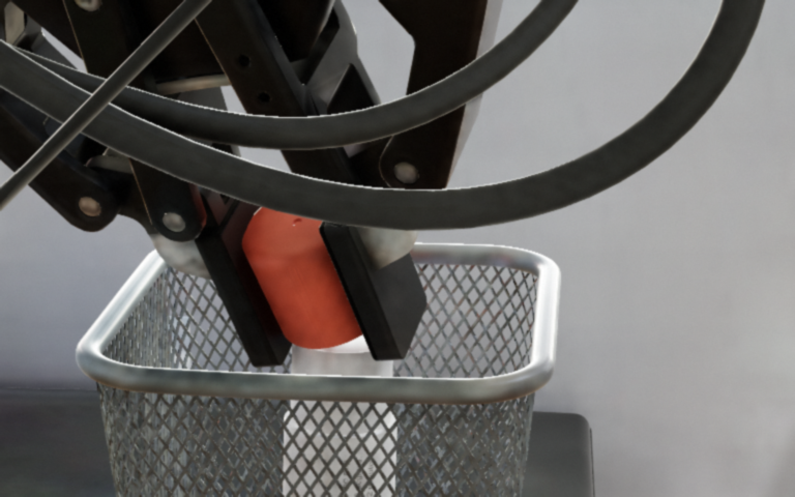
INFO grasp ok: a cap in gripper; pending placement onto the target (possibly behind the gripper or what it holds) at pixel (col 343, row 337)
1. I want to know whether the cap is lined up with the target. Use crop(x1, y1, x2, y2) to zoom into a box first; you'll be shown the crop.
crop(180, 140, 450, 410)
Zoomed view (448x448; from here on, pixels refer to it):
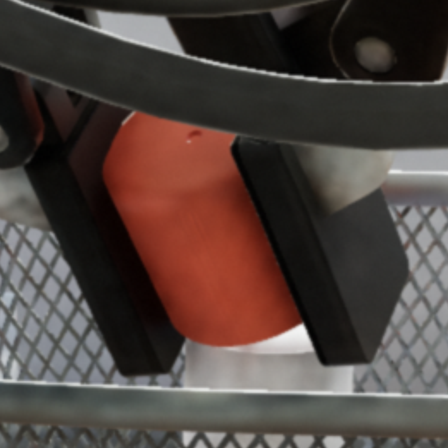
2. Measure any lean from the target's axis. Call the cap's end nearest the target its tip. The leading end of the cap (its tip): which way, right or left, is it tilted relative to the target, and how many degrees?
Right, 21°
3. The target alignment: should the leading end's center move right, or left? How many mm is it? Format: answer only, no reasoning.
1.5 mm right
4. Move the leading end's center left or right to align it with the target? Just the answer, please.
right
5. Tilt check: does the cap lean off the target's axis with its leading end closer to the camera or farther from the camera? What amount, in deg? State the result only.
23° farther
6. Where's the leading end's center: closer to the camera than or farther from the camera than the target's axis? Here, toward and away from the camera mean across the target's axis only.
closer
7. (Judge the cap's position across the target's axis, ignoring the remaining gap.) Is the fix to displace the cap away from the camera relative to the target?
Yes
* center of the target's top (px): (270, 327)
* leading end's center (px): (260, 279)
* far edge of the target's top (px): (270, 303)
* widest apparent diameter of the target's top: 167 px
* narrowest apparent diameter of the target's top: 50 px
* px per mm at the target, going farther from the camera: 2.2
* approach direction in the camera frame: [-0.03, 0.97, 0.26]
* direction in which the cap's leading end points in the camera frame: [0.32, 0.74, 0.58]
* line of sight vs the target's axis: 73°
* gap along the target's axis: 7.6 mm
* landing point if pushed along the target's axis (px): (259, 332)
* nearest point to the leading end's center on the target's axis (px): (271, 274)
